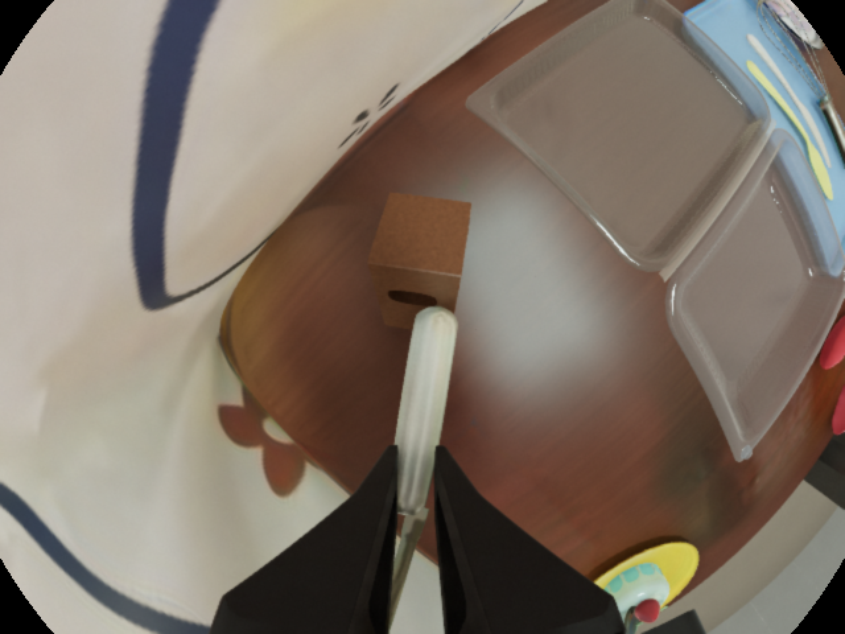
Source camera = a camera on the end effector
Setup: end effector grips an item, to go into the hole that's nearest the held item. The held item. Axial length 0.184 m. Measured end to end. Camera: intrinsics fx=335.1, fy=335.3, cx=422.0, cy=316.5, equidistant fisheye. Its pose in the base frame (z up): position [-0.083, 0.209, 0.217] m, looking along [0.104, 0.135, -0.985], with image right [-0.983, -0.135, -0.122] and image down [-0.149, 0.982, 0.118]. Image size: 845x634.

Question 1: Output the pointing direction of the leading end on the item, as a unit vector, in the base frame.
[0.02, -0.74, -0.67]

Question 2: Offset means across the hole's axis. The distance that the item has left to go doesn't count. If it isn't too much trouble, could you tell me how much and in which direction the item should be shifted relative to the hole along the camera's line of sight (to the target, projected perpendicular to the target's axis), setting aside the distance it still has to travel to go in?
2 mm toward the camera

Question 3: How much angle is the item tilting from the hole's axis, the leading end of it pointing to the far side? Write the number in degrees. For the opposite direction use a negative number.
11

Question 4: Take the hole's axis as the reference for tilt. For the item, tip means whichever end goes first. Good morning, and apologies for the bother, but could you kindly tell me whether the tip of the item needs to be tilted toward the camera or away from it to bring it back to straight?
Toward

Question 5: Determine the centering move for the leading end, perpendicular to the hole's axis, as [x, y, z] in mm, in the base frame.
[11.2, -1.6, 2.7]

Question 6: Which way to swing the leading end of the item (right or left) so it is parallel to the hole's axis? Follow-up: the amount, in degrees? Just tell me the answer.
0°

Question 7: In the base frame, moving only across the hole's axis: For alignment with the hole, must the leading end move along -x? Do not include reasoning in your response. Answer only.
No
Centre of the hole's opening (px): (412, 298)
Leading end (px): (438, 308)
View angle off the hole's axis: 64°
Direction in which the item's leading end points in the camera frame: [0.16, -0.81, 0.57]
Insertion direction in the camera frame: [0.18, -0.90, 0.40]
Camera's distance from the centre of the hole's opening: 13.7 cm
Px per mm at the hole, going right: 2.4
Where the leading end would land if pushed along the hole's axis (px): (439, 305)
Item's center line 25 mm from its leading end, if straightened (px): (428, 366)
